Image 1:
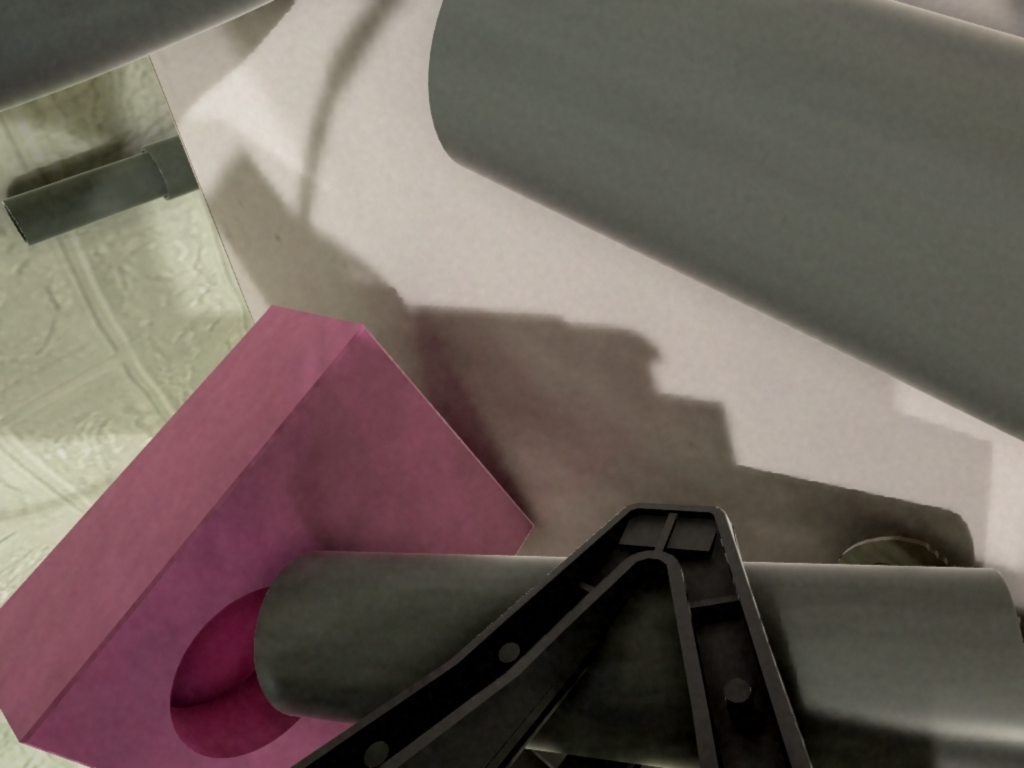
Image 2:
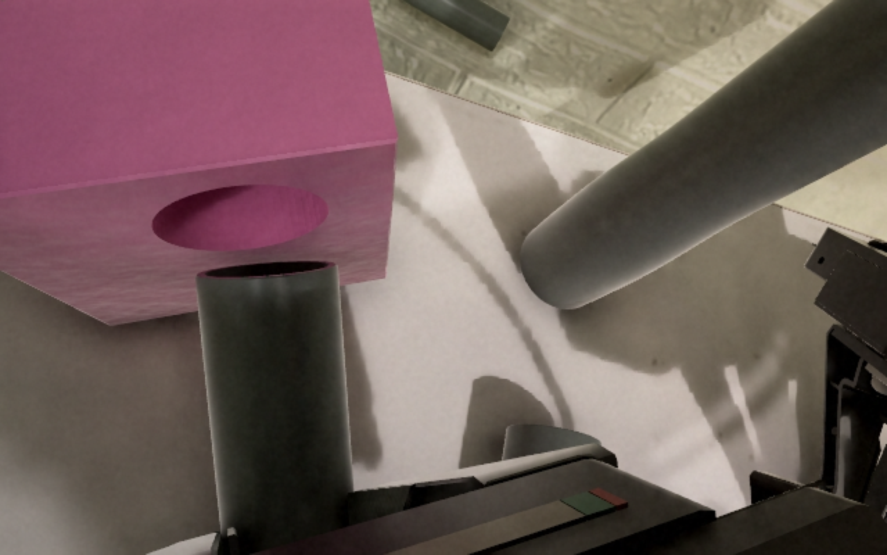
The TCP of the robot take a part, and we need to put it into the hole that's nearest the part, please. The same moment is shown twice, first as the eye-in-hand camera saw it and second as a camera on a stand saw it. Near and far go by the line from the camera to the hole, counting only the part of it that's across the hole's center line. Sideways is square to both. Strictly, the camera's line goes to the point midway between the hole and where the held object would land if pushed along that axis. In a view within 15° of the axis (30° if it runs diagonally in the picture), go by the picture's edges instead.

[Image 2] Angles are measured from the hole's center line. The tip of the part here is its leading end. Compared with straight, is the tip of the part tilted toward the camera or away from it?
The tip is tilted 23.4° toward the camera.

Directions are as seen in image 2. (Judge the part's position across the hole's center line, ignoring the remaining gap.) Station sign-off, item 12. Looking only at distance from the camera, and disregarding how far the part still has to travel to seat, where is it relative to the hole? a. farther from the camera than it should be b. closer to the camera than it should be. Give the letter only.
a

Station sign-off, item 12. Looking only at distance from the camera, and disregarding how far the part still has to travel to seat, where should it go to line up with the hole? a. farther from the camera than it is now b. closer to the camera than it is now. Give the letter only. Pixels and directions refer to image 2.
b

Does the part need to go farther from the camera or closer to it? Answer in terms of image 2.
Closer to the camera, by 9.5 mm.

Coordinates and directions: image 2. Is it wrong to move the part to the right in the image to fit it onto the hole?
Yes

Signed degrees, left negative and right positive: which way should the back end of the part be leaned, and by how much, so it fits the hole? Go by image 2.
+3.1°
